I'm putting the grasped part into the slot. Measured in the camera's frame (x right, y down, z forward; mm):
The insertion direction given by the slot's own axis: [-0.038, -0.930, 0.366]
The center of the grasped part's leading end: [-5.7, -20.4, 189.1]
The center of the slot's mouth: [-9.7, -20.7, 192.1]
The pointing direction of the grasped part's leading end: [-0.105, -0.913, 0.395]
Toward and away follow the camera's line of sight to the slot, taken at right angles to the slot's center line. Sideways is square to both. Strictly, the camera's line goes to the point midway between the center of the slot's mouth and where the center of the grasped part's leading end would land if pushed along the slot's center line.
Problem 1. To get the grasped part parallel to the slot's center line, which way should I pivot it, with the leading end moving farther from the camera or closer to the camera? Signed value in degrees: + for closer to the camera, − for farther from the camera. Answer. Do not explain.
+2

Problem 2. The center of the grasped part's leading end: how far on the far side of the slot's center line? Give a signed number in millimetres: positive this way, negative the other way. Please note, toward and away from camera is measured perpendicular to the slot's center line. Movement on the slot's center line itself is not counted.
-3

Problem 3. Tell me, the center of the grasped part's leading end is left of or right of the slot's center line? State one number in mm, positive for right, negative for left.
+4

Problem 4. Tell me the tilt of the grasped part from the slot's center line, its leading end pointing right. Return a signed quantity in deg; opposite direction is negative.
-4
